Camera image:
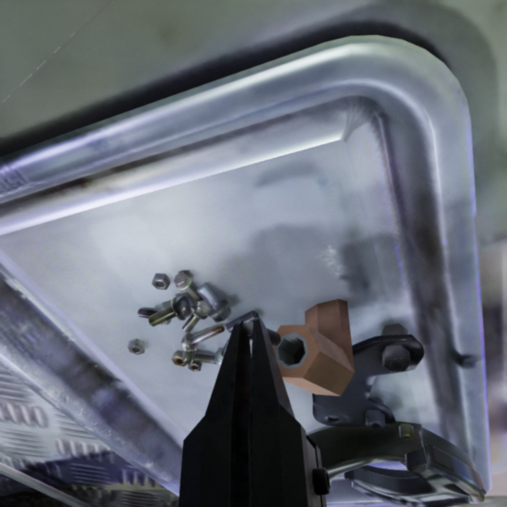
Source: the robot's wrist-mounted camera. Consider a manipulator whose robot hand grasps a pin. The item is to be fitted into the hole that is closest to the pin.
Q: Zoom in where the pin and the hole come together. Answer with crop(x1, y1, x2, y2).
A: crop(230, 290, 340, 400)
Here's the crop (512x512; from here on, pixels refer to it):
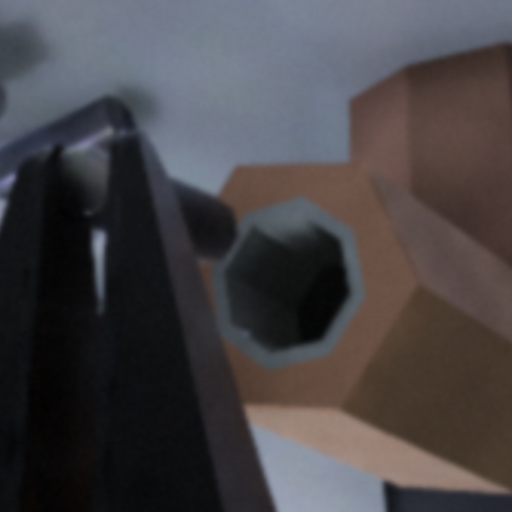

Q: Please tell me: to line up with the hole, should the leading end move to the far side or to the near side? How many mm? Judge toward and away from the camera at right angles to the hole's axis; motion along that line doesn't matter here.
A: 4.5 mm to the near side

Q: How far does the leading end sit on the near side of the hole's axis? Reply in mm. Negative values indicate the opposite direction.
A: -4.5

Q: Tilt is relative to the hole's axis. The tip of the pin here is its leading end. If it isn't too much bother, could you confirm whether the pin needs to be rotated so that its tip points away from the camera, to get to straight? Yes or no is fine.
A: No

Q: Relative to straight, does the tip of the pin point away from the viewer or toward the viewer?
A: away
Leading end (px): [207, 230]
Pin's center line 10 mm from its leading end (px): [147, 207]
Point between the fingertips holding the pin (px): [99, 125]
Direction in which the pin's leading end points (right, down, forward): [0.43, 0.31, 0.85]
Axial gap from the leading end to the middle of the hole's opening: 4.9 mm
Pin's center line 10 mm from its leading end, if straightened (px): [137, 190]
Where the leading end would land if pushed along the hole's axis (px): [239, 248]
